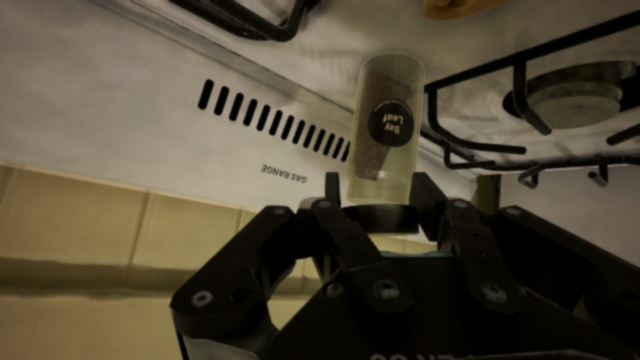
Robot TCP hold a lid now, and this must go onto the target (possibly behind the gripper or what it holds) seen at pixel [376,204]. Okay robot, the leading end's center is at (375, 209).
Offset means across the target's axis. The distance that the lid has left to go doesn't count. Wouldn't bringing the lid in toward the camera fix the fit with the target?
No

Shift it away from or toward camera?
Away

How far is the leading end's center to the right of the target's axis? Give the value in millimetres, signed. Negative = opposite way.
-0.4

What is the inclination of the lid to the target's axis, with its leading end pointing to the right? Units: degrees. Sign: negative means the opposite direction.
-10
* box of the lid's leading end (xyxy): [335, 203, 417, 213]
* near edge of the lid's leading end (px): (376, 203)
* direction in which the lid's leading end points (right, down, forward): [-0.01, -0.97, 0.22]
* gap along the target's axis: 5.3 mm
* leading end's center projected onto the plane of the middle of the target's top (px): (376, 199)
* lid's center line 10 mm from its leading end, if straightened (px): (373, 227)
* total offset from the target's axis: 19.2 mm
